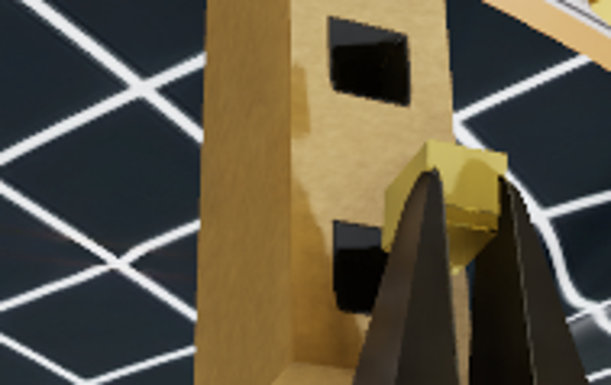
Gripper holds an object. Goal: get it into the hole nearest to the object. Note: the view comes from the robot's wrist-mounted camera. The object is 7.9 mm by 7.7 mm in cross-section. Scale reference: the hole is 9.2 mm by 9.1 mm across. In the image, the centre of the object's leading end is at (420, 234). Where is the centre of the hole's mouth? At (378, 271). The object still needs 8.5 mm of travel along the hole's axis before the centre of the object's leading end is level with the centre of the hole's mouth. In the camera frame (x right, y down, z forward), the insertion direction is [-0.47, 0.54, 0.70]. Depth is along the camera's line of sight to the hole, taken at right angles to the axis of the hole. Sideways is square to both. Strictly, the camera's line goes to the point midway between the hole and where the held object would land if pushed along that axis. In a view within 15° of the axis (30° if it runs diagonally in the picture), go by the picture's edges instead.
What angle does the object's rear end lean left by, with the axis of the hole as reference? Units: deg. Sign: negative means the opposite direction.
0
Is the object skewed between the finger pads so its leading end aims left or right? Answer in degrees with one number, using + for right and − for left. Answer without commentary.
-1
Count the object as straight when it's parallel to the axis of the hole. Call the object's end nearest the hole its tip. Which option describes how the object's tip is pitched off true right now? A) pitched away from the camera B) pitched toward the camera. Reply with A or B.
A
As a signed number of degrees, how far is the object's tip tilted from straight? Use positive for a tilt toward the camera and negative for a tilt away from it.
-7°
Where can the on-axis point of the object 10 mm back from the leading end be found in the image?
(460, 192)
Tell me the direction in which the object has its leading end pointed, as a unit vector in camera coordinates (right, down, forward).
[-0.40, 0.47, 0.79]
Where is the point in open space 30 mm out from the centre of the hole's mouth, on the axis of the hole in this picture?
(524, 117)
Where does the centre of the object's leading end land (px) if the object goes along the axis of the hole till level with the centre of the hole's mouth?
(383, 273)
